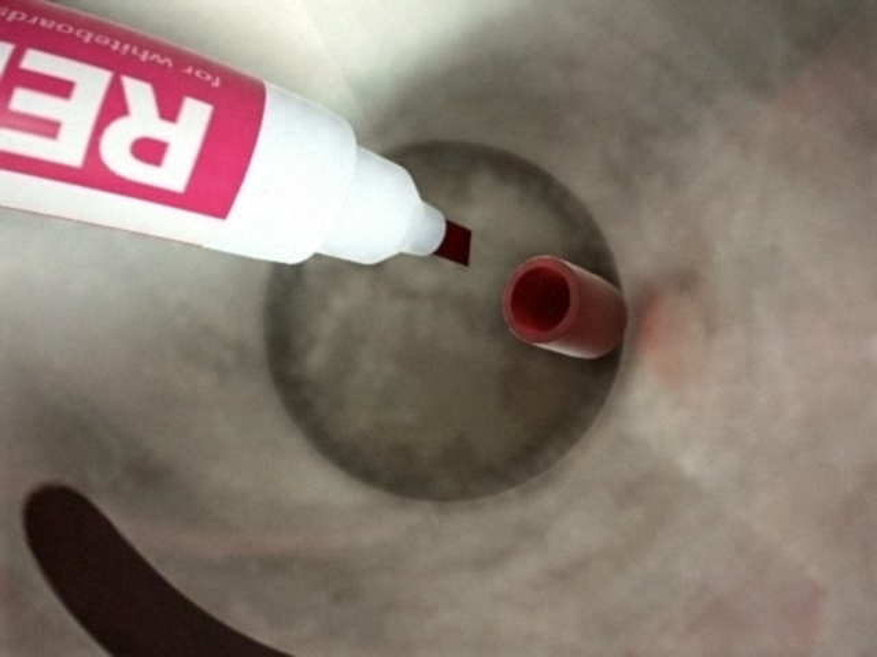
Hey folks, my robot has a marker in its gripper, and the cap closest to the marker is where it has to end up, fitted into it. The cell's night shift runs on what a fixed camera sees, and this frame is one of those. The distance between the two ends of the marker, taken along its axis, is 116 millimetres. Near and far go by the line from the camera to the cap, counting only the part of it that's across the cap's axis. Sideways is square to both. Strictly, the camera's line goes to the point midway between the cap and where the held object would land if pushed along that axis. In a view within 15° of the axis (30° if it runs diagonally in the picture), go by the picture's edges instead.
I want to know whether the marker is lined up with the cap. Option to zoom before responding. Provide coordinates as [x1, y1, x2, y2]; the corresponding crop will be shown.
[280, 50, 730, 500]
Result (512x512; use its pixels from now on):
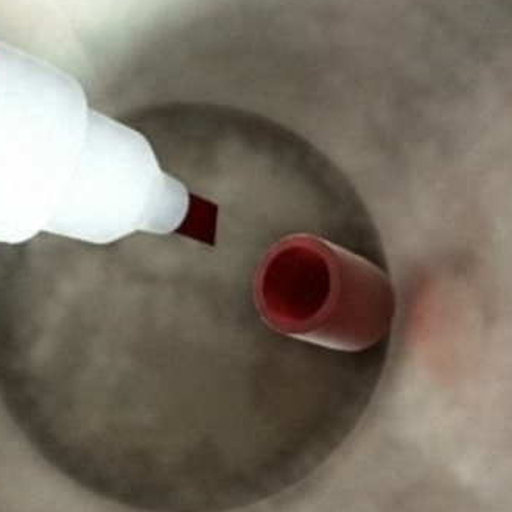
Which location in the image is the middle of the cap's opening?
(295, 283)
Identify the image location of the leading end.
(209, 228)
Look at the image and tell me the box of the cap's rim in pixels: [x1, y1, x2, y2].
[262, 246, 330, 321]
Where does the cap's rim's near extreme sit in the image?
(327, 296)
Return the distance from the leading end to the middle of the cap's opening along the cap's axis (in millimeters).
26 mm
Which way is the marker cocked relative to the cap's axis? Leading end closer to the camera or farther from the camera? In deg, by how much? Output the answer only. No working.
closer, 2 degrees
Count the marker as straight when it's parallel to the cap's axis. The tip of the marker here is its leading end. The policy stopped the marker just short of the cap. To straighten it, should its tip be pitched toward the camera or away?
Its tip should be pitched away from the camera.
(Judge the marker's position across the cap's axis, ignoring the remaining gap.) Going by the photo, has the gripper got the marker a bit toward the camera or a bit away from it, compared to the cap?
A bit toward the camera, 1 mm.
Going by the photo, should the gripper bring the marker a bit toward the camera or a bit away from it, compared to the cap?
A bit away from the camera, 1 mm.
